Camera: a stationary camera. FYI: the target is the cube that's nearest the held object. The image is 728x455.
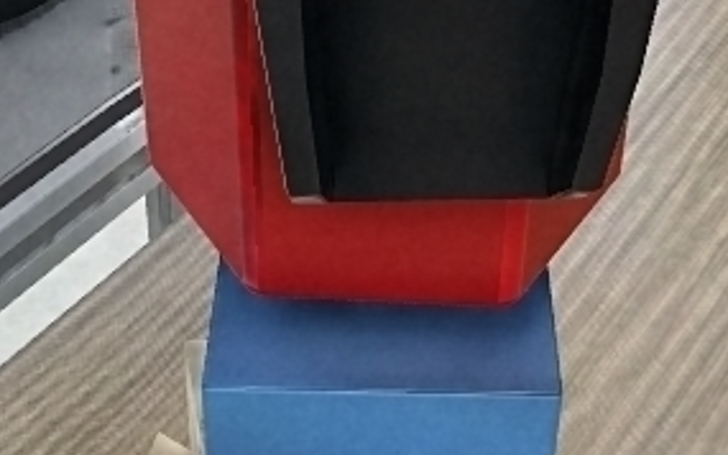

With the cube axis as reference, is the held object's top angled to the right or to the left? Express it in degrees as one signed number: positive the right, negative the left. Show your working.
Leading end at [386, 169]
10 mm back along its center line: [388, 80]
If it were straight, that would be at [388, 77]
The difference has a component of 0.6 px to the left
At about 11.0 px/mm, that's 0.6 / 11.0 = 0.1 mm
Its top leans asin(0.1 / 10) = 1° that way, so its leading end points to the right
So: -1
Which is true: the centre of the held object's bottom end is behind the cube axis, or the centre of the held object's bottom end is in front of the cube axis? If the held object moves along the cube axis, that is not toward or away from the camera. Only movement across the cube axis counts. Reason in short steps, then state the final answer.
Leading end at [386, 169], cube at [384, 284]
Gap along the axis ≈ 3.9 mm
Pushed straight on, it lands at [384, 203]
Its miss has a component of 80.4 px away from the viewer
Scale that way ≈ 6.26 px/mm
Offset = 80.4 / 6.26 = 12.8 mm
So: Behind
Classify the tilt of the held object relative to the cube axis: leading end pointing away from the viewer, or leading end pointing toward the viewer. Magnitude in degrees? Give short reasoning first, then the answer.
Leading end at [386, 169]
10 mm back along its center line: [388, 80]
If it were straight, that would be at [388, 77]
The difference has a component of 3.2 px toward the viewer
At about 5.59 px/mm, that's 3.2 / 5.59 = 0.6 mm
Its top leans asin(0.6 / 10) = 3° that way, so its leading end points away from the viewer
So: Away, 3°
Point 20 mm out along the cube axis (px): [391, 91]
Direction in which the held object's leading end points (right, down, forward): [-0.06, 0.73, 0.68]
